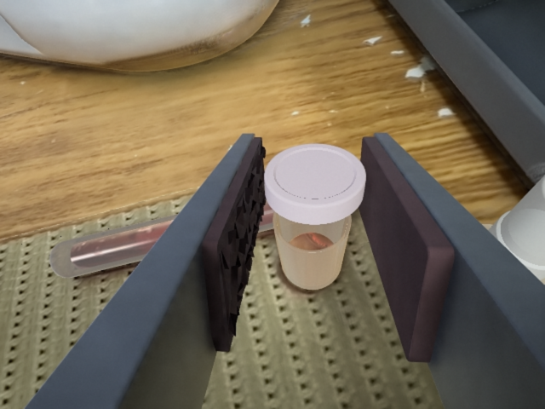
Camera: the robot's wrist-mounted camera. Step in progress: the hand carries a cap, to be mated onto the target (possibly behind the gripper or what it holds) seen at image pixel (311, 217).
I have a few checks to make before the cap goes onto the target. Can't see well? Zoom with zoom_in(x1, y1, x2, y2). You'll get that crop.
zoom_in(200, 110, 400, 310)
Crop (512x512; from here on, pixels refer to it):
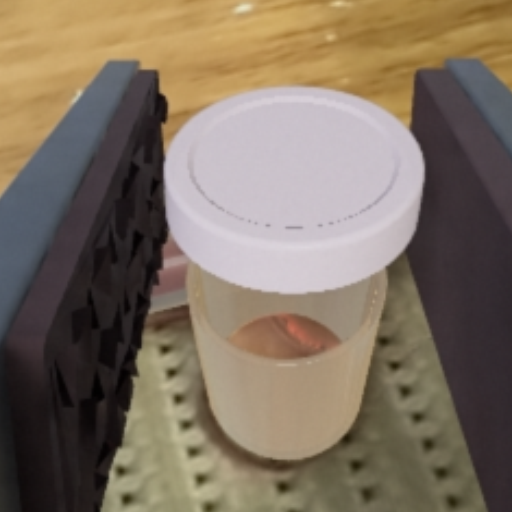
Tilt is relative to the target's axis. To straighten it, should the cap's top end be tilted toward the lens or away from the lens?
Toward the lens, 14 degrees.
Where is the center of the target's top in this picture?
[285, 274]
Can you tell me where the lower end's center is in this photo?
[290, 203]
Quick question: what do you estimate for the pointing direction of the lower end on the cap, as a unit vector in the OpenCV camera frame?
[0.06, 0.72, 0.69]
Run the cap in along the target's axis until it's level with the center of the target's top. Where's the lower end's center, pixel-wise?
[288, 273]
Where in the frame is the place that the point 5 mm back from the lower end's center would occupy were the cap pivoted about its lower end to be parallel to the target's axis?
[291, 172]
